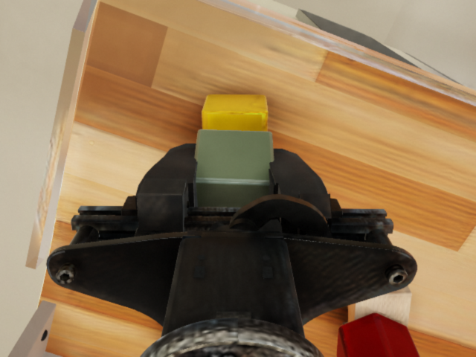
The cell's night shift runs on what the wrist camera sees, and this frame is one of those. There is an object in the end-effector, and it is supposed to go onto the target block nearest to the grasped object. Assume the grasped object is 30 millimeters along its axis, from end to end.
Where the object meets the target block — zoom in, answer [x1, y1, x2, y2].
[150, 110, 310, 270]
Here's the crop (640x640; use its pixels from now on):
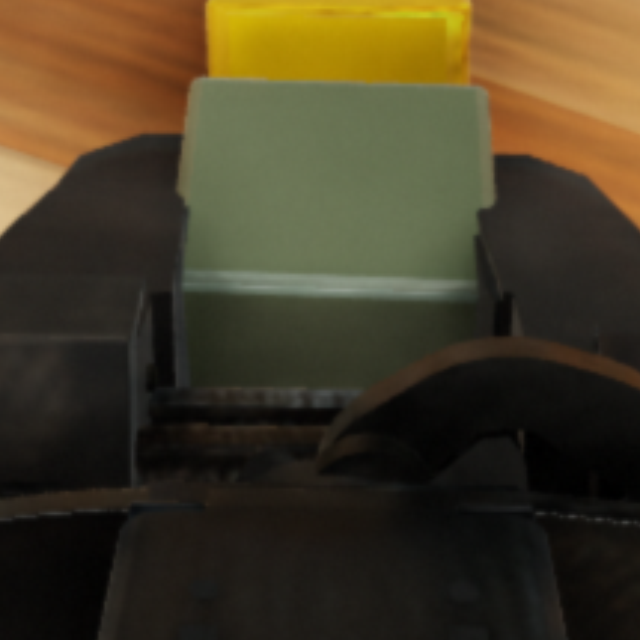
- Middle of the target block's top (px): (338, 134)
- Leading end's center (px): (336, 187)
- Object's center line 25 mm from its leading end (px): (329, 360)
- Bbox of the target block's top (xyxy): [208, 4, 468, 257]
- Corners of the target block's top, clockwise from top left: (208, 4), (468, 8), (460, 257), (215, 253)
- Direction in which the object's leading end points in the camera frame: [0.02, -0.69, 0.73]
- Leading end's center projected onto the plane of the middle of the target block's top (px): (340, 136)

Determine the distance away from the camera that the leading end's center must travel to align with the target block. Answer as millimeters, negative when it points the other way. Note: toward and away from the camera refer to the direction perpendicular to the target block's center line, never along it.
-0.1

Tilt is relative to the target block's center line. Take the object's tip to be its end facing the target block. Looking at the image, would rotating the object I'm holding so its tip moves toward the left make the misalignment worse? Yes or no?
Yes

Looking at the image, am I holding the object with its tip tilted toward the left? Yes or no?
Yes

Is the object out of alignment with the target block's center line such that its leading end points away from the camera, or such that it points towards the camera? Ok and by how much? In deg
Towards, 18 deg

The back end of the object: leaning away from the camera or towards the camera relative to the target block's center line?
Away
